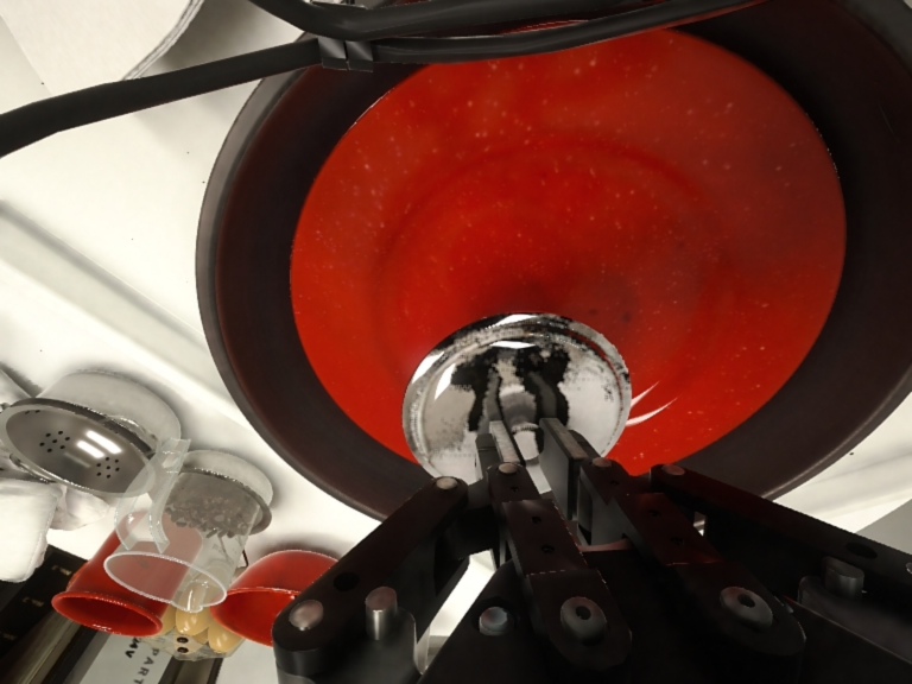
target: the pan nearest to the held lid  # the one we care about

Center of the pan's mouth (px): (543, 388)
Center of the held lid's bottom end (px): (516, 415)
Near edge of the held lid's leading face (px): (501, 312)
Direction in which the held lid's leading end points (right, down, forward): [-0.06, -0.47, 0.88]
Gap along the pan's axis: 1.9 cm
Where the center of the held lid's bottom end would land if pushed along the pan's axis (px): (514, 385)
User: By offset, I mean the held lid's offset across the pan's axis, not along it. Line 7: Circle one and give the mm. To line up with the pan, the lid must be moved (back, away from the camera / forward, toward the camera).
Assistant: Back, away from the camera, 4 mm
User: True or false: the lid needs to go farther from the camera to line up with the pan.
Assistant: True
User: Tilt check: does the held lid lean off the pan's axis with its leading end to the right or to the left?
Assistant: Left
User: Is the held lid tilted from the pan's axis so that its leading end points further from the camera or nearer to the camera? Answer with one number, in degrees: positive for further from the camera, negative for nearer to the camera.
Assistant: 8
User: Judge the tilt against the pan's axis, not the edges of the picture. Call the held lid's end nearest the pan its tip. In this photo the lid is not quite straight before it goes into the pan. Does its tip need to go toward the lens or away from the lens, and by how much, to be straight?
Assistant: Toward the lens, 8°
